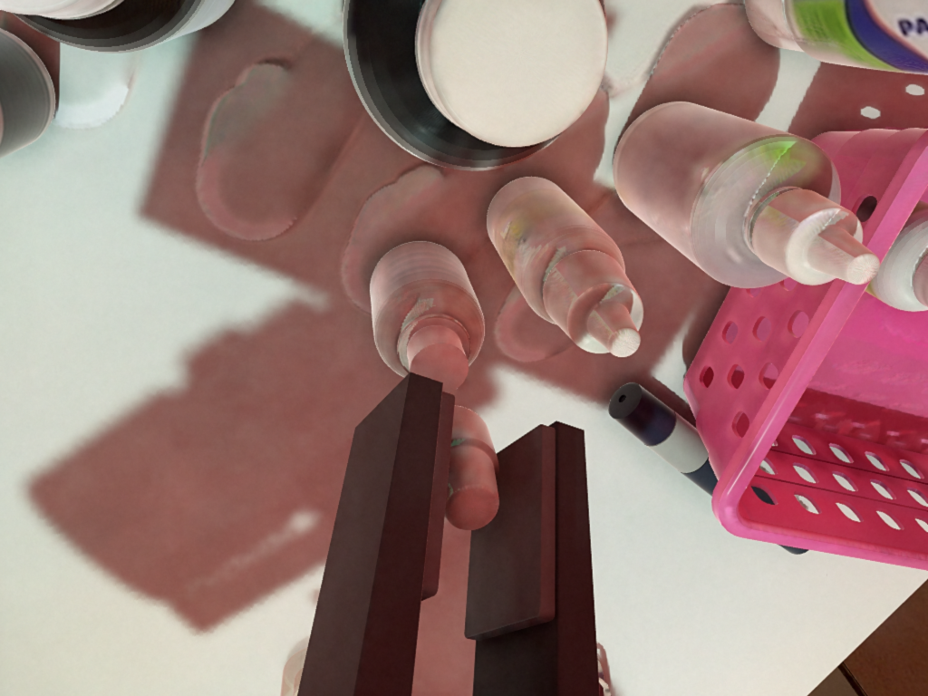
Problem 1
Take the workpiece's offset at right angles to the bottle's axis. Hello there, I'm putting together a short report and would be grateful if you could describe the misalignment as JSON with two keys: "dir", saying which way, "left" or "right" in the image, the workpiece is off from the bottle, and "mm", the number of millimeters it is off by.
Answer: {"dir": "left", "mm": 2.4}
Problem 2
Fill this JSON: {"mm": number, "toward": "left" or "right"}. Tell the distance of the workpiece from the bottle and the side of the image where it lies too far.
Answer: {"mm": 2.4, "toward": "left"}
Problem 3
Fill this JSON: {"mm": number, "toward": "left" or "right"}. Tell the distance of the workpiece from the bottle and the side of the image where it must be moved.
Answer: {"mm": 2.4, "toward": "right"}
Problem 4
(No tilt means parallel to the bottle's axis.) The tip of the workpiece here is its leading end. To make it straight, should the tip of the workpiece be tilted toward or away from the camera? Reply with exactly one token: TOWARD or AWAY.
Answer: TOWARD
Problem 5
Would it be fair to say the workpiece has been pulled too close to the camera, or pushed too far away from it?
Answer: pushed
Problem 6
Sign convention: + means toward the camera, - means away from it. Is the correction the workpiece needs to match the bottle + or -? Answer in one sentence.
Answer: The correction is +.
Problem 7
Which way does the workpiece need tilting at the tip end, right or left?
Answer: Right
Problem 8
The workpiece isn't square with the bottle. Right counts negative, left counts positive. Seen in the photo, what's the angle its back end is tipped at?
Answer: -6°
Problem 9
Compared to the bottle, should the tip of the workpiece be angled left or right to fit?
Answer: Right.
